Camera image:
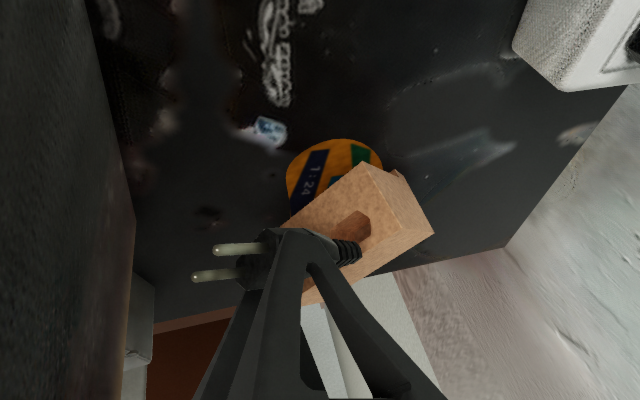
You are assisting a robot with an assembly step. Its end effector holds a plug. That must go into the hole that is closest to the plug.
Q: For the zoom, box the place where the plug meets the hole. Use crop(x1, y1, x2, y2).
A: crop(160, 120, 440, 400)
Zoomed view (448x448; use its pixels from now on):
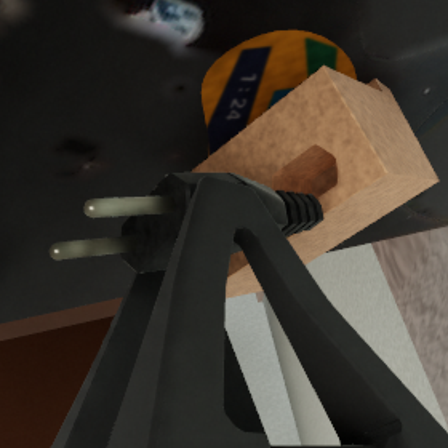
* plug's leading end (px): [310, 212]
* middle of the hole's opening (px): [303, 179]
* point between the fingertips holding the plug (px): [195, 219]
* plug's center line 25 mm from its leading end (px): [252, 216]
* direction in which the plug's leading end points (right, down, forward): [0.72, 0.05, 0.69]
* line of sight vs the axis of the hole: 29 degrees
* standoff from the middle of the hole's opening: 1.6 mm
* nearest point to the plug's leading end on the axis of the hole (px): [301, 179]
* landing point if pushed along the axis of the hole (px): [312, 212]
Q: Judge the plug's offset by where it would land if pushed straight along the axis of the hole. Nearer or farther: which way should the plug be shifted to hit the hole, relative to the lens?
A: Farther
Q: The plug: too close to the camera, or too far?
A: Too close
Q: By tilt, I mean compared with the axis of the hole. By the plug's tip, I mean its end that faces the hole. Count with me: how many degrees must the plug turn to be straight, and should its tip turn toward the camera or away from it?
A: 12 degrees, away from the camera.
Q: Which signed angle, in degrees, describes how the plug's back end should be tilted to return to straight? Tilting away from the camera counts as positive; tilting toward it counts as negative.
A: -12°
